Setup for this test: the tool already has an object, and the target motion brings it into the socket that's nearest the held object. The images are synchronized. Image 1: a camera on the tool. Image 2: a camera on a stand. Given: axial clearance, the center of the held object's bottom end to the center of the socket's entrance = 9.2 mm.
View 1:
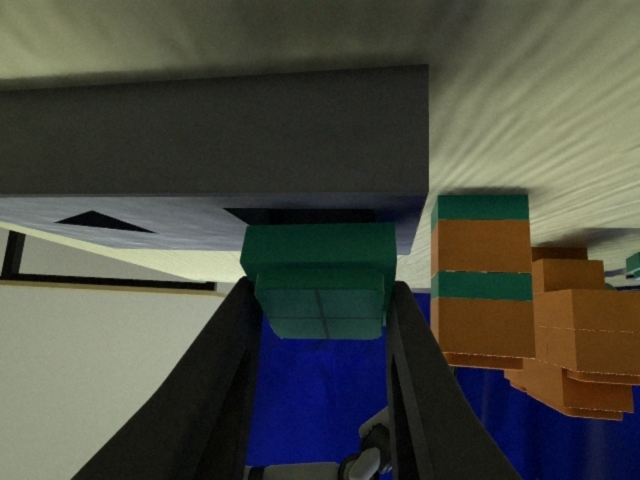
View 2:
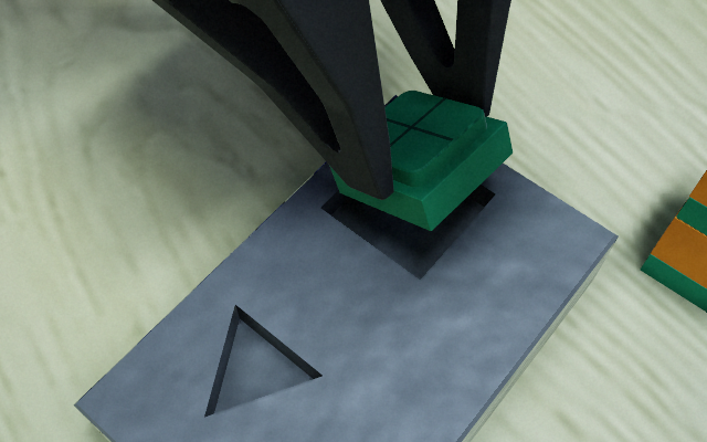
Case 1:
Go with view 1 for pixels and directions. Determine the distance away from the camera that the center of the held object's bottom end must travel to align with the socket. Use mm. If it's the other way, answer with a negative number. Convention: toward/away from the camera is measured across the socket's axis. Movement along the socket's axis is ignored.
0
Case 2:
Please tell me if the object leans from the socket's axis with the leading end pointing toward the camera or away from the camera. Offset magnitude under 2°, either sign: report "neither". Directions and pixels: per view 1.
away
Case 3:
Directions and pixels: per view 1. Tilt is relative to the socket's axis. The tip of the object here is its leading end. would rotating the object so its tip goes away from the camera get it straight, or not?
no
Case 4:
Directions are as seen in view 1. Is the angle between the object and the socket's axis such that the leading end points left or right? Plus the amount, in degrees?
1° right
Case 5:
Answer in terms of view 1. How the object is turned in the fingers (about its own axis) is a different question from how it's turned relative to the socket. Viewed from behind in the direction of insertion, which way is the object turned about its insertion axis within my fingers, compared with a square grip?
Anticlockwise
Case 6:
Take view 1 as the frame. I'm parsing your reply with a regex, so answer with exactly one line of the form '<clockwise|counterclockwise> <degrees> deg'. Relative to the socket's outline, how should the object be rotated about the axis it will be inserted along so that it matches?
counterclockwise 2 deg
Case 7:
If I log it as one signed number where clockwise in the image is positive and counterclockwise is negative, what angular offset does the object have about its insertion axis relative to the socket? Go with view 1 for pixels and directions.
2°
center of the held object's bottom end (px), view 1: (326, 263)
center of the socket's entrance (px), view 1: (310, 225)
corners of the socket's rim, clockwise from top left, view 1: (221, 207), (373, 208), (378, 238), (267, 236)
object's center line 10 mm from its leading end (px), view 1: (324, 300)
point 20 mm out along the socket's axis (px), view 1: (306, 307)
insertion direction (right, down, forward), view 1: [0.05, -0.98, 0.18]
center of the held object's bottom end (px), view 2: (424, 173)
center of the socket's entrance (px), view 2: (408, 201)
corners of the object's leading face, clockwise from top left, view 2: (339, 193), (419, 124), (513, 152), (431, 231)
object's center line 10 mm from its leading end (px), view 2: (415, 141)
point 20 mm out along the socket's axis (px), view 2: (413, 156)
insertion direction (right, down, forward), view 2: [0.00, 0.51, 0.86]
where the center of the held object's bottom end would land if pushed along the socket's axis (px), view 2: (422, 193)
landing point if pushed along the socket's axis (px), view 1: (327, 226)
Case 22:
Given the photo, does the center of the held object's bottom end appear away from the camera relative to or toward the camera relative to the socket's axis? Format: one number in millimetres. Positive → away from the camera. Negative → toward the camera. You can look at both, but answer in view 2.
+3
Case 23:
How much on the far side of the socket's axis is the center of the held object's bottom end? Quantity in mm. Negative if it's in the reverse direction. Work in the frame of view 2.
+3
